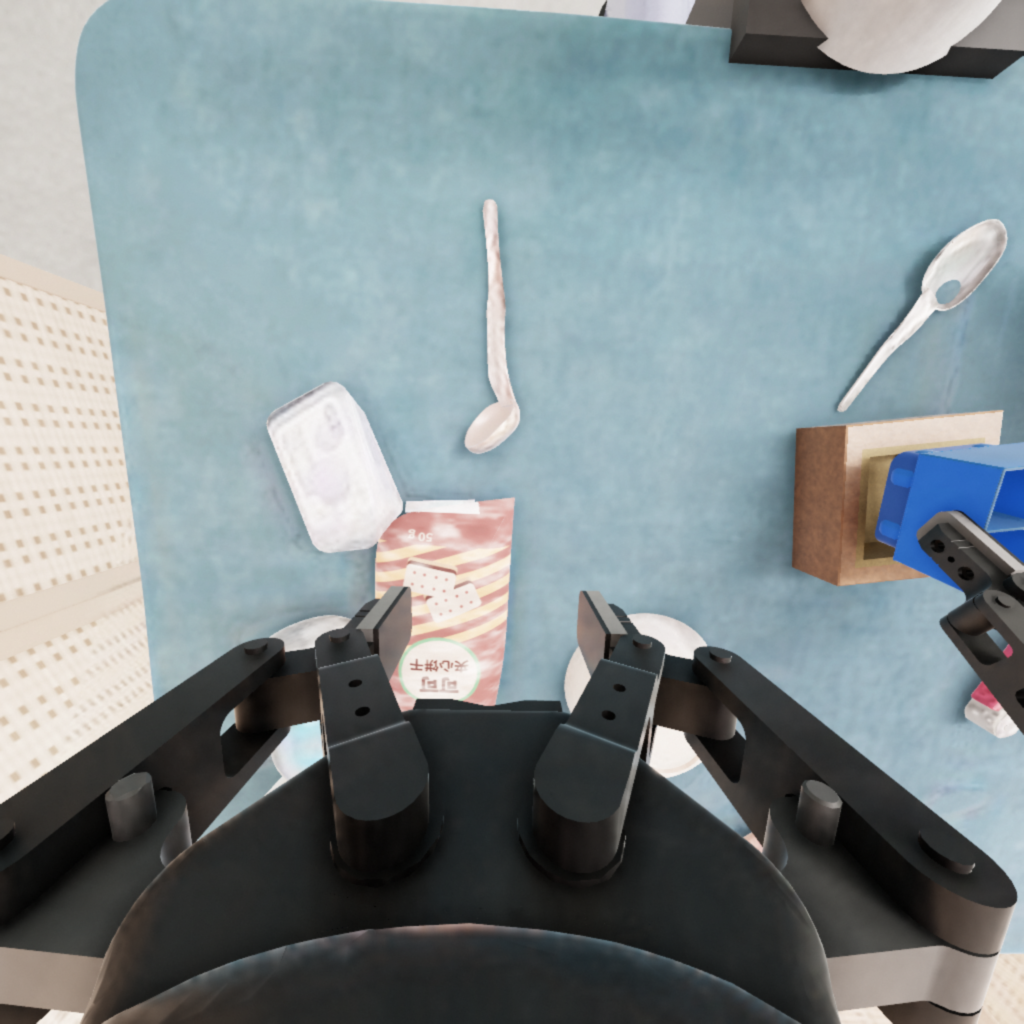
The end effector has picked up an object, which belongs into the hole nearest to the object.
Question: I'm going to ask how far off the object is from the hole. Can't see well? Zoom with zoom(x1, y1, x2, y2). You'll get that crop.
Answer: zoom(724, 320, 1024, 620)
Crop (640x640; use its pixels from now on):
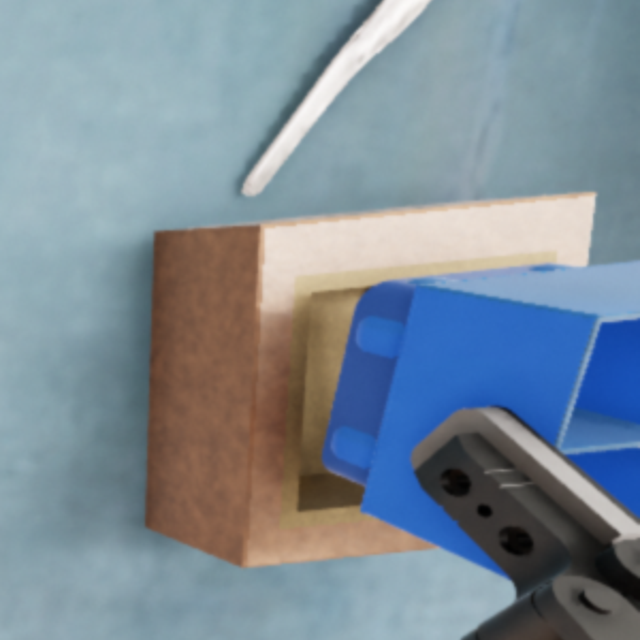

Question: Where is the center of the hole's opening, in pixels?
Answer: (415,393)

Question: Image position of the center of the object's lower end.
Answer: (439,372)

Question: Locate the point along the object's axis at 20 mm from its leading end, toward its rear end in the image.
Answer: (520,394)

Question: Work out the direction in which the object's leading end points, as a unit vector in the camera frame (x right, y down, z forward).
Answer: [-0.02, -0.33, 0.94]

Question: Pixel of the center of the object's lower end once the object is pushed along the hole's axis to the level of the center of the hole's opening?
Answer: (391,367)

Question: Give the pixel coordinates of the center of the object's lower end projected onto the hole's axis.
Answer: (463,400)

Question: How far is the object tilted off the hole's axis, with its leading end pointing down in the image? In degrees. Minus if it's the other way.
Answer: -9

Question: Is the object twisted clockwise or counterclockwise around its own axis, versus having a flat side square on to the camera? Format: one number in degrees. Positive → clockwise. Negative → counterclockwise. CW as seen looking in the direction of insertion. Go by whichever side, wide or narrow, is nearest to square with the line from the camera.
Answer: -20

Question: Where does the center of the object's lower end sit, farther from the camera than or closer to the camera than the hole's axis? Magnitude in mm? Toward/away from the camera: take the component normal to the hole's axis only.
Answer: 9.7 mm closer

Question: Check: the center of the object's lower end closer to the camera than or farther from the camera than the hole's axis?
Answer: Closer

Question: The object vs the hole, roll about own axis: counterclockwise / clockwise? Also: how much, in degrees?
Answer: 1° counterclockwise

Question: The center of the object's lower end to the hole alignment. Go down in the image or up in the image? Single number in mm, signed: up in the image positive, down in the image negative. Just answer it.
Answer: -6.9

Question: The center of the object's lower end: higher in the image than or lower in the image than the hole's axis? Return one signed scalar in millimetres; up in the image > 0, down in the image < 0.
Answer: 6.9
